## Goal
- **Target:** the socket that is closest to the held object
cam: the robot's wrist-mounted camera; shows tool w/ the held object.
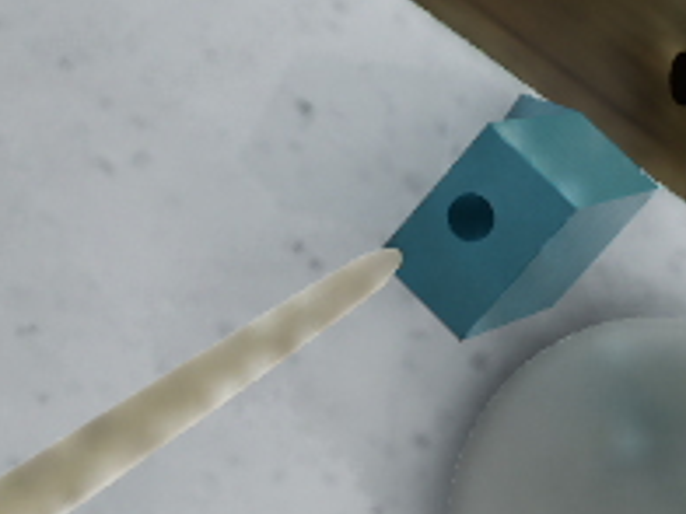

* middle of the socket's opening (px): (470, 217)
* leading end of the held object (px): (394, 256)
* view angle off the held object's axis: 16°
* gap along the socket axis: 33.9 mm
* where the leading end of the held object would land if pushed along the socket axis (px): (475, 235)
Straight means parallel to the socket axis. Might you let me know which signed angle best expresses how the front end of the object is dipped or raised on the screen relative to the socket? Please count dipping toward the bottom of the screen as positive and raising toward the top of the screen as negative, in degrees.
-5°
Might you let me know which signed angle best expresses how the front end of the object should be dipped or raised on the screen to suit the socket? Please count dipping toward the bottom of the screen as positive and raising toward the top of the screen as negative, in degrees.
+5°
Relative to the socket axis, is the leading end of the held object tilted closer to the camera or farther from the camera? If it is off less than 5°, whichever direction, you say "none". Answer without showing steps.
farther
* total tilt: 10°
